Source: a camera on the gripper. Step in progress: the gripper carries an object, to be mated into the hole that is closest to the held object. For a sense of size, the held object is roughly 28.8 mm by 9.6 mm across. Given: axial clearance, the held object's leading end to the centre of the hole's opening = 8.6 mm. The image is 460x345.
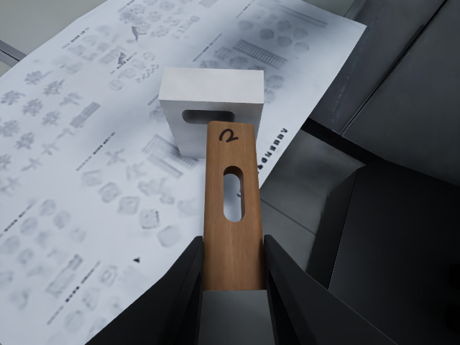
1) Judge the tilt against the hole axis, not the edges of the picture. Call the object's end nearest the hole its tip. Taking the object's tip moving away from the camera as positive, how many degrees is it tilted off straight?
4°

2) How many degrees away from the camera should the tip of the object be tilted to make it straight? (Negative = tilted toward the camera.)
-4°

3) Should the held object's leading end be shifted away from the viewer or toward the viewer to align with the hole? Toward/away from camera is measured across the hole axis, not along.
Away

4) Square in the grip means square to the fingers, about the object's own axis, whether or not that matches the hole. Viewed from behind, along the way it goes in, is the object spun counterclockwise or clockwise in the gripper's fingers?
clockwise

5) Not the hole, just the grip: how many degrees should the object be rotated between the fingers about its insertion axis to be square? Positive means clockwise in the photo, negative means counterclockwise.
-9°

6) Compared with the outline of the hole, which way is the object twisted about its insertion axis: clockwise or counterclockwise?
It's twisted clockwise.

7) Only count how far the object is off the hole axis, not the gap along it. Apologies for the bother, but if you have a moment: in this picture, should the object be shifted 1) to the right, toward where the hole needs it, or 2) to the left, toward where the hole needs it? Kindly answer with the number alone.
2

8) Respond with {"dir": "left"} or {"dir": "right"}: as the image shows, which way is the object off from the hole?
{"dir": "right"}

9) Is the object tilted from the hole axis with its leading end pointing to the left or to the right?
Left

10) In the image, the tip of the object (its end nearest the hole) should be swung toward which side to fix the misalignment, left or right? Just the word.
right

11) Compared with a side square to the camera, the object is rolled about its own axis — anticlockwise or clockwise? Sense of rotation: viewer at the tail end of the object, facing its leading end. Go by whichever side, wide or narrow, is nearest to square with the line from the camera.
Clockwise
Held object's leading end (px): (230, 127)
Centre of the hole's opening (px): (208, 117)
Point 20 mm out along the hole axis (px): (206, 145)
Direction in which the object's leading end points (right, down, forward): [-0.02, -0.89, 0.45]
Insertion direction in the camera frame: [0.04, -0.92, 0.40]
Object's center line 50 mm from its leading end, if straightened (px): (226, 207)
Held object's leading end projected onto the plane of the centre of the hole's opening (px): (231, 115)
